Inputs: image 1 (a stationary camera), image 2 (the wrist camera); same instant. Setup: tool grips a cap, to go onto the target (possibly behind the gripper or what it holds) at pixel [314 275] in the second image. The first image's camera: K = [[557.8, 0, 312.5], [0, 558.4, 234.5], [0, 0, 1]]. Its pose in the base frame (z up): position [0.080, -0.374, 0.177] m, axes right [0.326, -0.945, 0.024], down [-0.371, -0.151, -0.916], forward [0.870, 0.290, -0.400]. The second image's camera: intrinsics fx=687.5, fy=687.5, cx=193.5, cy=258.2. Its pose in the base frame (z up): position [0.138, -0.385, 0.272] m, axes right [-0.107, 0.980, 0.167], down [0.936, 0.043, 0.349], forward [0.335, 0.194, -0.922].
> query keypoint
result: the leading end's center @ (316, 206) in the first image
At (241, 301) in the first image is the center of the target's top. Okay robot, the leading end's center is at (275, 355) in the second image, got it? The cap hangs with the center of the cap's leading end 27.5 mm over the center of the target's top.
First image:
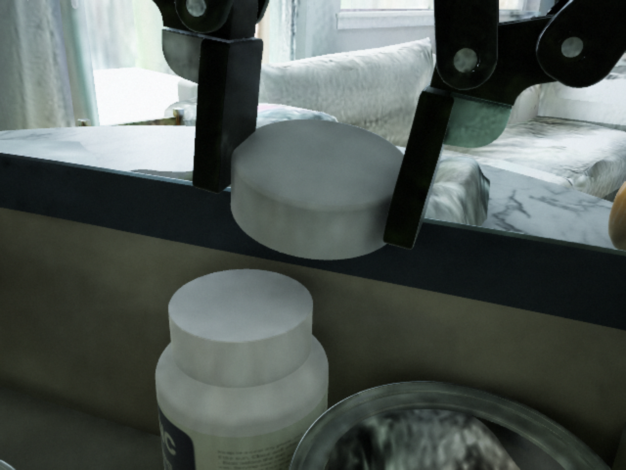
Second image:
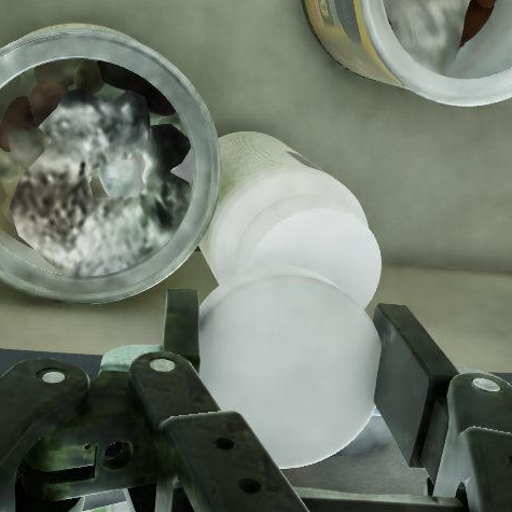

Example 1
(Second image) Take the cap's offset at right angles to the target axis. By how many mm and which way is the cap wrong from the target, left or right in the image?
19.3 mm left
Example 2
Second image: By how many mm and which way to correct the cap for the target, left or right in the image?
19.3 mm right
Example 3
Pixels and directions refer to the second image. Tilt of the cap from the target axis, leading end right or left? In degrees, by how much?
7 degrees right
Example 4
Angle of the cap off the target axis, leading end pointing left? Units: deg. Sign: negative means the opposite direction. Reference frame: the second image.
-7
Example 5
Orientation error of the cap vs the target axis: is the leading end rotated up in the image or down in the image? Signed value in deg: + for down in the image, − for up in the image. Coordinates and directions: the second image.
12
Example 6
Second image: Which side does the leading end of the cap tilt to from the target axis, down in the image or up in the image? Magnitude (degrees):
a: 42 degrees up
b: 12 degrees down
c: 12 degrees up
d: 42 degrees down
b
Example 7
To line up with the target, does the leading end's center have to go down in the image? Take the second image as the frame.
No
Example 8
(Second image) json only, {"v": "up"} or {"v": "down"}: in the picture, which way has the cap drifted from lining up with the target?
{"v": "down"}
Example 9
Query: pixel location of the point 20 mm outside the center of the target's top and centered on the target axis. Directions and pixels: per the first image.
(239, 237)
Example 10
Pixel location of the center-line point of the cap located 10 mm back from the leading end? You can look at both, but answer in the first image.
(320, 175)
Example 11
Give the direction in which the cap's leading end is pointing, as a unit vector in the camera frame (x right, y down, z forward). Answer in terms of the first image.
[-0.10, 0.80, 0.60]
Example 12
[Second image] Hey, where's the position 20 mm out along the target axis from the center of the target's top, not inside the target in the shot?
(339, 303)
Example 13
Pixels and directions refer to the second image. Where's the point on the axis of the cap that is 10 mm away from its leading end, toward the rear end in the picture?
(281, 367)
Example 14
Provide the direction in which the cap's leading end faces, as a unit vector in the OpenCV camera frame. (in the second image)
[-0.04, -0.15, 0.99]
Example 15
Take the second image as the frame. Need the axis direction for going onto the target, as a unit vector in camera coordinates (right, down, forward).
[-0.17, -0.35, 0.92]
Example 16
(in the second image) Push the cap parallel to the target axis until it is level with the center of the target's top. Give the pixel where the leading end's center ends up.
(249, 310)
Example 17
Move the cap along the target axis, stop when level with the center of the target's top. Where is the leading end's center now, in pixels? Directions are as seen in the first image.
(314, 293)
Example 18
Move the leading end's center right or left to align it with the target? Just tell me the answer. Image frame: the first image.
Left
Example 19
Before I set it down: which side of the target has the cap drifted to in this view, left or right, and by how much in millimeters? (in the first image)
Right, 21.2 millimeters
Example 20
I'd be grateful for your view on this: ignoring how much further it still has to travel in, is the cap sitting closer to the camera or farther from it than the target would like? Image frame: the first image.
farther
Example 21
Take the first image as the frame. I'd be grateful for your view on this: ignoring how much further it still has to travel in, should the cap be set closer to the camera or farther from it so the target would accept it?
closer
